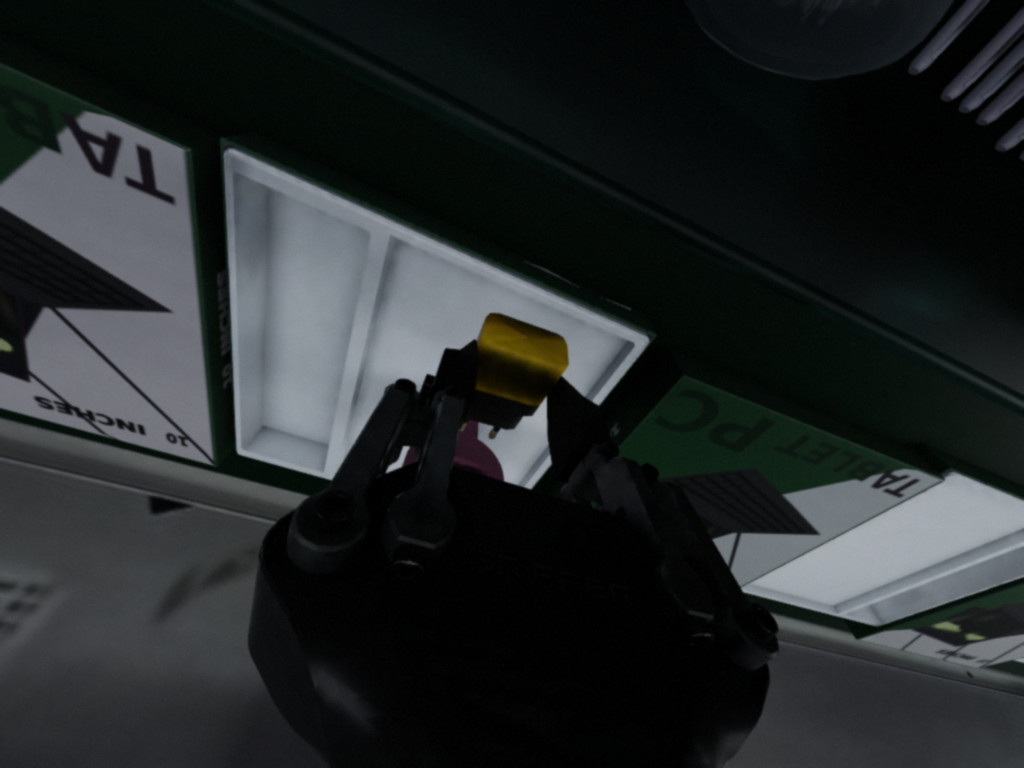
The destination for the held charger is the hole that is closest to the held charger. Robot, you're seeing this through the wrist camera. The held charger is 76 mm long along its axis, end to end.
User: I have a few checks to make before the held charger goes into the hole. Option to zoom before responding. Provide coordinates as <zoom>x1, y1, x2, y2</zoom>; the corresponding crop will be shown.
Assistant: <zoom>350, 250, 590, 490</zoom>
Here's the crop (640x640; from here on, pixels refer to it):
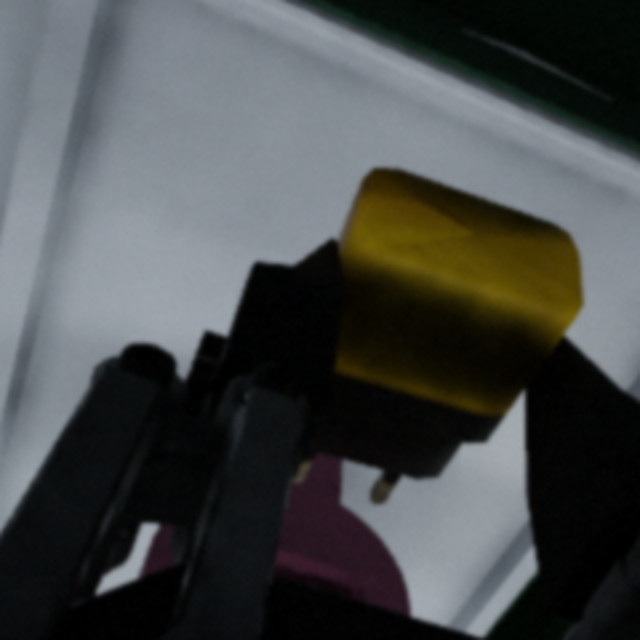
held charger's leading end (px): [334, 490]
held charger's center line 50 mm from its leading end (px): [419, 338]
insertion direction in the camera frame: [-0.39, 0.72, 0.57]
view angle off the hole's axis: 39.2°
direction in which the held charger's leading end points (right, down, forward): [-0.36, 0.62, 0.69]
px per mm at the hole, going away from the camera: 3.6
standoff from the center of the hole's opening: 30 mm
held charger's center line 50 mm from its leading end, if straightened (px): [427, 313]
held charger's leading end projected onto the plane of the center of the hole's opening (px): [289, 575]
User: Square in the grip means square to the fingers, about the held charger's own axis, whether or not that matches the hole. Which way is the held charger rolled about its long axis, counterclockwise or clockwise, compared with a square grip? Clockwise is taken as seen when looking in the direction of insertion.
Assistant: counterclockwise
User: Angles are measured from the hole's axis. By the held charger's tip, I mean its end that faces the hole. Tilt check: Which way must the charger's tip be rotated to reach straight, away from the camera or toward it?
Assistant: The tip must be rotated 8.7° toward the camera.
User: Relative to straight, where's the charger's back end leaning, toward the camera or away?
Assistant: It's leaning toward the camera.
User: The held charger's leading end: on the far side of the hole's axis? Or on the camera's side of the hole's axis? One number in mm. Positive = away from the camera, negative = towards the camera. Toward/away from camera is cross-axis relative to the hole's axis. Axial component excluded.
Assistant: 3
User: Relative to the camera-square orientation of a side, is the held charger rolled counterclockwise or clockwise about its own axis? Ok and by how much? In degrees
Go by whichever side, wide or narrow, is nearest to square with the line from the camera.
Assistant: counterclockwise, 17.2°
